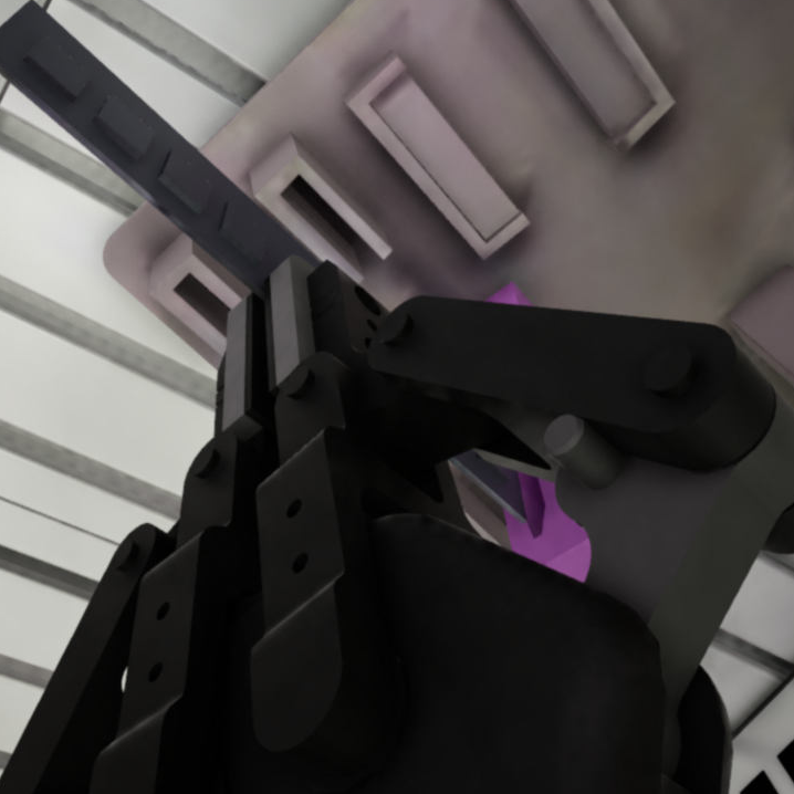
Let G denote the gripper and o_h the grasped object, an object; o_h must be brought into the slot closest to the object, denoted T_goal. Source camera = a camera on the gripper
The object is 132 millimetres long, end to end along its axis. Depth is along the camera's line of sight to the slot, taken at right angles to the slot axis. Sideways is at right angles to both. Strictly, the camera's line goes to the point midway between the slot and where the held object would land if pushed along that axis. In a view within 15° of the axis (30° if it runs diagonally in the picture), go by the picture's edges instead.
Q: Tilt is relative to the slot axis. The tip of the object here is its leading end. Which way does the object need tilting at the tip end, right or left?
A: Left
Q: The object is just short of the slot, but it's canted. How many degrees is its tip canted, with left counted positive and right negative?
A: -3°
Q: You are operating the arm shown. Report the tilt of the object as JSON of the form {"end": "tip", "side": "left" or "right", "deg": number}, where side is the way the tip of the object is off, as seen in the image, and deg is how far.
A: {"end": "tip", "side": "right", "deg": 3}
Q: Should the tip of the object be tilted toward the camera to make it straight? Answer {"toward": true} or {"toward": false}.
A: {"toward": false}
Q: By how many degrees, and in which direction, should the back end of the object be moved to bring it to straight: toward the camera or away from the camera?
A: 2°, toward the camera
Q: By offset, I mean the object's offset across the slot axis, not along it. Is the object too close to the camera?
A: No.
